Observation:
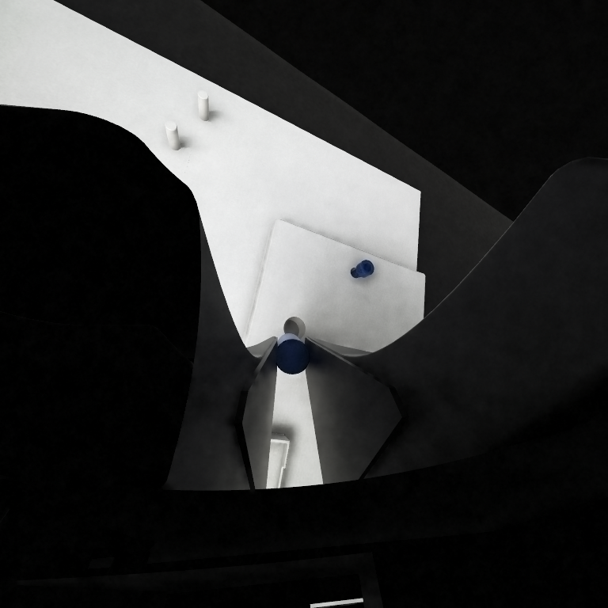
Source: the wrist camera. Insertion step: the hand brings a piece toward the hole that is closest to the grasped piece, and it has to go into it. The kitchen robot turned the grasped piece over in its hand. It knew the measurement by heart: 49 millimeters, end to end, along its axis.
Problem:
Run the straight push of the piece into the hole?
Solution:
Not yet. Tilt the piece's tail end 4.2 degrees toward the top of the picture and 16.6 degrees away from the viewer, pivoting on its leading end. Shift the piece 10 mm toward the top of the picture and 11 mm away from the viewer. Then slide it straight in.
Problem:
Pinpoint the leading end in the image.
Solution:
[289, 345]
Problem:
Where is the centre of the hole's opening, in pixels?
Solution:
[294, 328]
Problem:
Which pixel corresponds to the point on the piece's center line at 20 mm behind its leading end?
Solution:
[290, 349]
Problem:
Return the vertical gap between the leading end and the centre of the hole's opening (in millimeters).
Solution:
13
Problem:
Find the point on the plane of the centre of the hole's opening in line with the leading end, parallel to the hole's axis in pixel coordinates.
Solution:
[283, 346]
